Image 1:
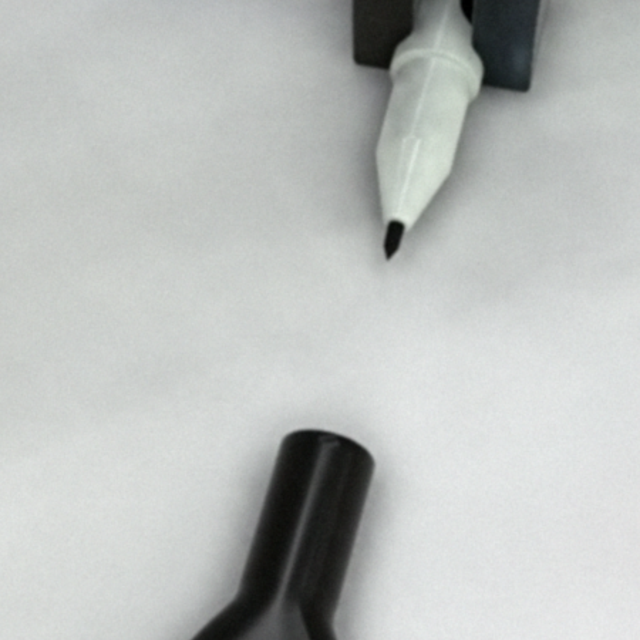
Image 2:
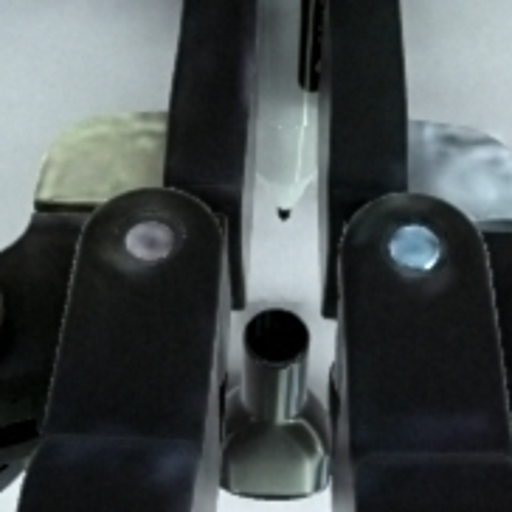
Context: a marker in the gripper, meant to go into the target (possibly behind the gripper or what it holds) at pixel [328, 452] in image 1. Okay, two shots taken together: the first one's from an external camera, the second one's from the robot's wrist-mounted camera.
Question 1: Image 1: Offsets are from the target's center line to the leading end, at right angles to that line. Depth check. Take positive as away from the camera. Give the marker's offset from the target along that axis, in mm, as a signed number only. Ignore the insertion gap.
+1.9
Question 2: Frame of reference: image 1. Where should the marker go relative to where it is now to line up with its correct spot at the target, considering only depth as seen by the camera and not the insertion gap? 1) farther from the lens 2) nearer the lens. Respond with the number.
2
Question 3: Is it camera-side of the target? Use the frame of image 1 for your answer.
No.
